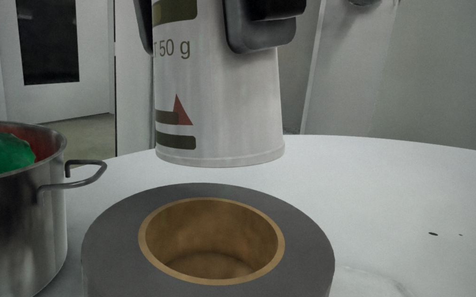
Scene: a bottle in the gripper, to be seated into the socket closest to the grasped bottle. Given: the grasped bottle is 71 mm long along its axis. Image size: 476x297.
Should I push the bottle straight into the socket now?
No. Swing the bottle's rear end 6° right and 6° toward the camera, pivoting on its leading end. Then push it straight in.

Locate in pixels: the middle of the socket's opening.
(212, 232)

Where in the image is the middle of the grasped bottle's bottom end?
(220, 150)

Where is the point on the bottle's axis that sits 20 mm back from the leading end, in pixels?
(219, 91)

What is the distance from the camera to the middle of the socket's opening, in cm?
12.8 cm

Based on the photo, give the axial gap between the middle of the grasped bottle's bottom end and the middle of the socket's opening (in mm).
31.9 mm

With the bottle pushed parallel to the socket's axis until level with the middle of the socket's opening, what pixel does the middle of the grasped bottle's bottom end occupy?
(213, 230)
